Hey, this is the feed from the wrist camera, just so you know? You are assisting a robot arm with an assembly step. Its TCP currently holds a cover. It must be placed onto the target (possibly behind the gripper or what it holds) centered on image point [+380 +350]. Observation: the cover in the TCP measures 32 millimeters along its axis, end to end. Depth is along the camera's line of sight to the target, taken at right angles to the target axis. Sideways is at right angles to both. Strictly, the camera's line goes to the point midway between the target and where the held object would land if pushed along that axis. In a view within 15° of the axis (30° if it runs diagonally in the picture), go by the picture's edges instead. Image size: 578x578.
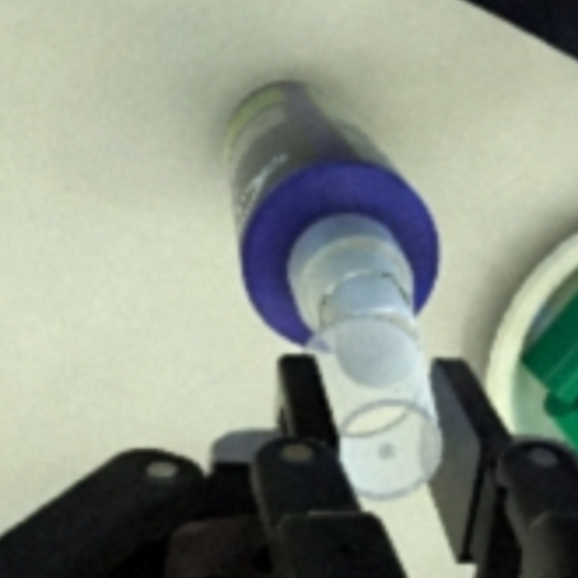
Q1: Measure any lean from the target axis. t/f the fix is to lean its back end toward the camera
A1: false

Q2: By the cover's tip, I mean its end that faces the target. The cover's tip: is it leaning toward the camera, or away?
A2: away

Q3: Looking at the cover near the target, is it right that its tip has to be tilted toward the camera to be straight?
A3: Yes

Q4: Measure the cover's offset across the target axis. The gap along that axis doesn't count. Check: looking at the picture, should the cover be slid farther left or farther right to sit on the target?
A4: Farther right

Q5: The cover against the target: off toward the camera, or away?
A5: away
